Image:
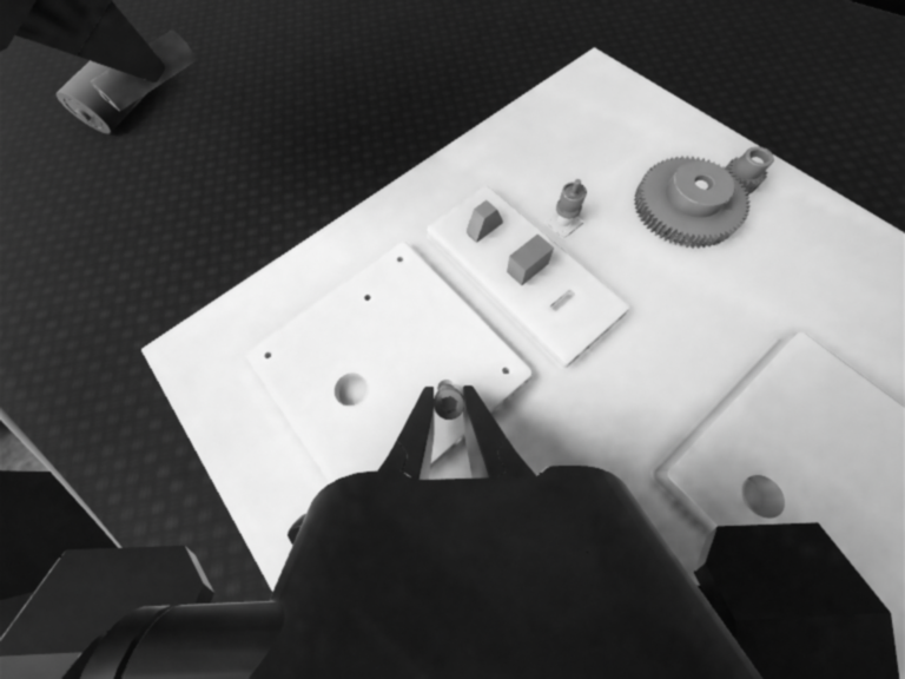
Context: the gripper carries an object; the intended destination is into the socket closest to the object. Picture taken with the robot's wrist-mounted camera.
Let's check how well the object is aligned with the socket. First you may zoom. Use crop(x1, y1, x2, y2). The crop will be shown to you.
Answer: crop(370, 320, 490, 440)
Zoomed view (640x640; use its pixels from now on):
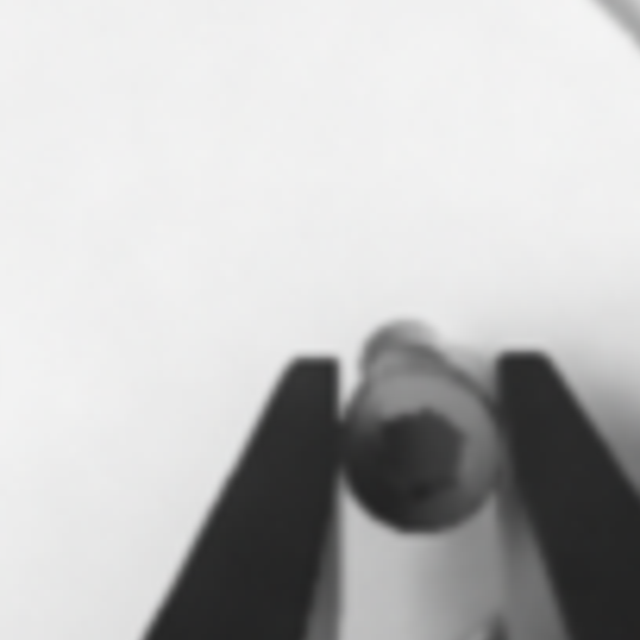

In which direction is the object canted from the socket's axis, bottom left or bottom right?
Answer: left

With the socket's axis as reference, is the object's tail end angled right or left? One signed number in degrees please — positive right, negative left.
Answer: 5

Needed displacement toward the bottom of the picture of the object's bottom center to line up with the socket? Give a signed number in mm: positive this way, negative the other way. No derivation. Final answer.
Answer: -2.9

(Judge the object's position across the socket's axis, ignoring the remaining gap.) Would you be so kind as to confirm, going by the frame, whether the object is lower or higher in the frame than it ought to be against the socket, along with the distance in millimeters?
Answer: Lower, 2.9 mm

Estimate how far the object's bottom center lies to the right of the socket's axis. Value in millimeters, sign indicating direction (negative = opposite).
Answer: 0.7

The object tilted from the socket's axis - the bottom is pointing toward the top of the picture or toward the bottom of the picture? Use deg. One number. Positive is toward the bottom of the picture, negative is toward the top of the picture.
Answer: -24

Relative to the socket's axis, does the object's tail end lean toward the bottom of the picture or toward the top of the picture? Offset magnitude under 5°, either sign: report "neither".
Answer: down

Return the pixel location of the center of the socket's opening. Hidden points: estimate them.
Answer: [406, 364]

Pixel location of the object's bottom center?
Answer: [411, 386]

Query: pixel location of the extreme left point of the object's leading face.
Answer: [366, 387]

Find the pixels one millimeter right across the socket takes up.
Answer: 10.4

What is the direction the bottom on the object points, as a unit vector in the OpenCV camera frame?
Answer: [-0.04, -0.05, 1.00]

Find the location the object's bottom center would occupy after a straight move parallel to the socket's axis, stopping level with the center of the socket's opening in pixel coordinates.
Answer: [413, 395]
